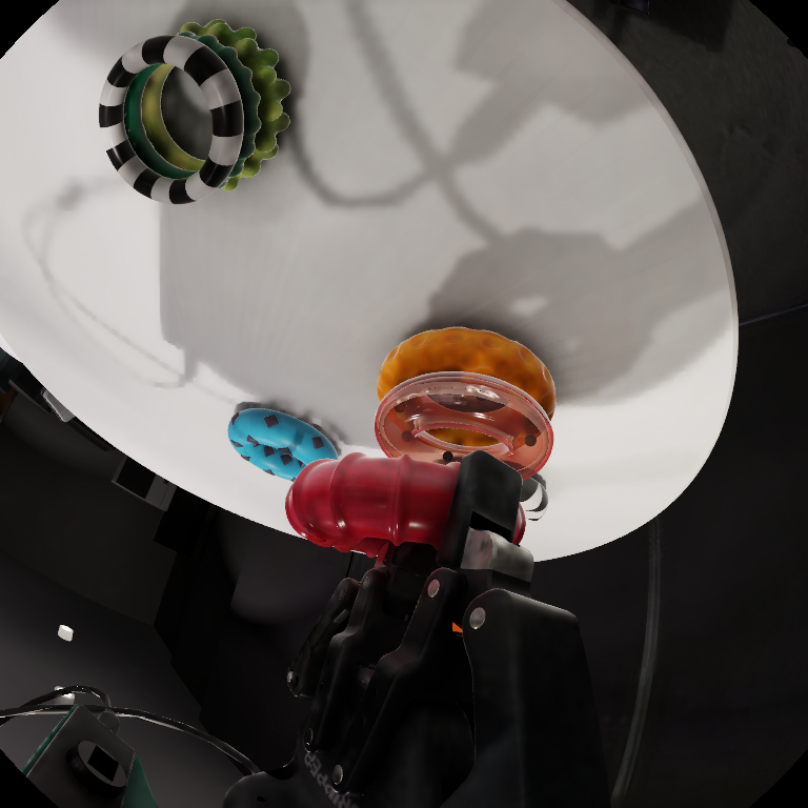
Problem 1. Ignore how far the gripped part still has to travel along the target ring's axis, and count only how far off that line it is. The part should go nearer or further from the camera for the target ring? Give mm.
Further, 2.7 mm.

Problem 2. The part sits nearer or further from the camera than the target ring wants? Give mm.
Nearer, 2.7 mm.

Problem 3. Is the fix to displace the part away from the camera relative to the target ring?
Yes

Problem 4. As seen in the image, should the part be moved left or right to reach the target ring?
Right

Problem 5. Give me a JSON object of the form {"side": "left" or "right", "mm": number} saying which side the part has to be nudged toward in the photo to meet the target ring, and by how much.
{"side": "right", "mm": 19.4}

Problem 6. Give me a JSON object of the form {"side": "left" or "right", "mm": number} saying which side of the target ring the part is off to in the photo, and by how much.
{"side": "left", "mm": 19.4}

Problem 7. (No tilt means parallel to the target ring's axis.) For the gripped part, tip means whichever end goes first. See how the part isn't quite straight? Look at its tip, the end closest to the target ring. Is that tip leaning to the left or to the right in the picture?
Left

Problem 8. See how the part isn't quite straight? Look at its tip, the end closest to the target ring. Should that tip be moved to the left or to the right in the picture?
Right

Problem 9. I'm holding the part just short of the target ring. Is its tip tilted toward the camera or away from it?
Toward the camera.

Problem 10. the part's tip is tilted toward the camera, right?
yes

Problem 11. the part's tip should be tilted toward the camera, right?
no
